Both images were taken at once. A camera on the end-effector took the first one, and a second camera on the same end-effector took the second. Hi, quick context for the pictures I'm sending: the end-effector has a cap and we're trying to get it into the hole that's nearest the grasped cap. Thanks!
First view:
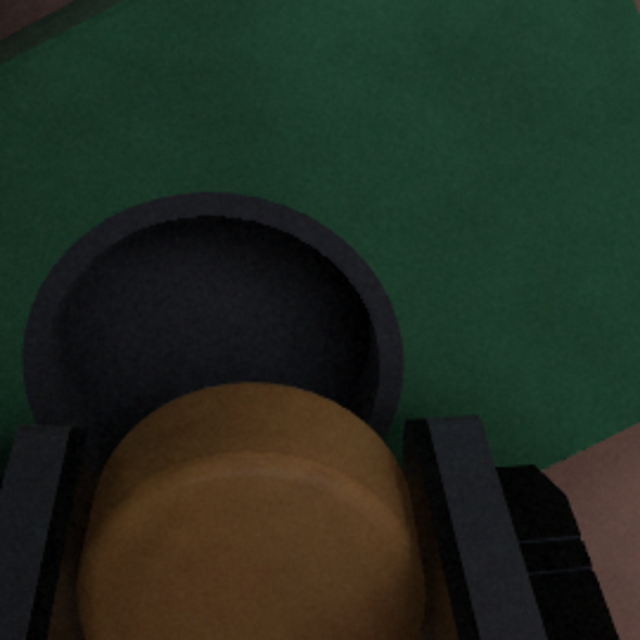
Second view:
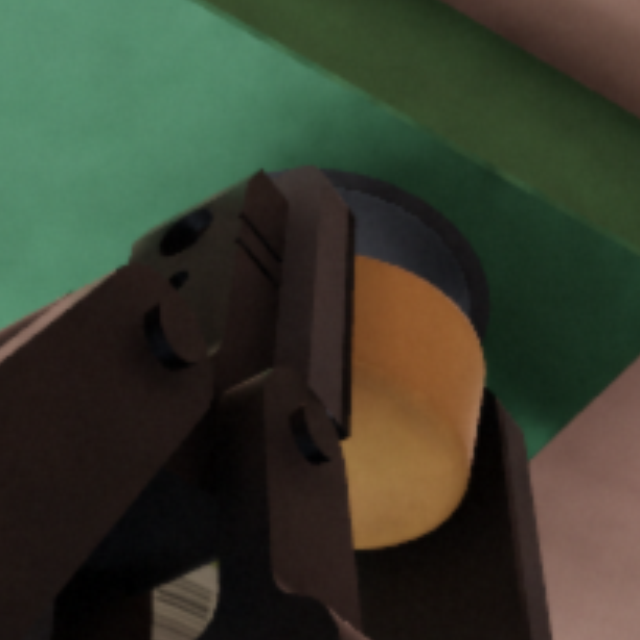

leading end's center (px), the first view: (252, 522)
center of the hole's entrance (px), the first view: (212, 373)
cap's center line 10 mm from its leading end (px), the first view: (252, 574)
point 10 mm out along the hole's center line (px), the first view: (210, 418)
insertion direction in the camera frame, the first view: [-0.05, -0.24, 0.97]
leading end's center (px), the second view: (349, 347)
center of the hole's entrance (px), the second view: (326, 298)
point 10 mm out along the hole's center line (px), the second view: (315, 355)
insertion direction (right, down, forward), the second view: [0.10, -0.53, 0.84]
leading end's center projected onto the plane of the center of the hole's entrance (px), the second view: (365, 254)
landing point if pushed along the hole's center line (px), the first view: (251, 439)
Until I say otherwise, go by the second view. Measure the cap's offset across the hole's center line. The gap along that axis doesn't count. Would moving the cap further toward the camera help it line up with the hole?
No
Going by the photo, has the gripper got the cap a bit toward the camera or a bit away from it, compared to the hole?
A bit toward the camera, 8.4 mm.
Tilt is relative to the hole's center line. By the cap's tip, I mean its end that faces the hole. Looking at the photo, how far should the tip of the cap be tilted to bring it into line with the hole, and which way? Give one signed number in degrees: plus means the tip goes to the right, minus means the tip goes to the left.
-3°
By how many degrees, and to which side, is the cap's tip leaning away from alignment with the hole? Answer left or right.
3 degrees, right
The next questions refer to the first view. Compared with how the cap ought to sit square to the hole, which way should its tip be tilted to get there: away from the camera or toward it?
Toward it
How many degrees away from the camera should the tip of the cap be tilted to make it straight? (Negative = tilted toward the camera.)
-5°
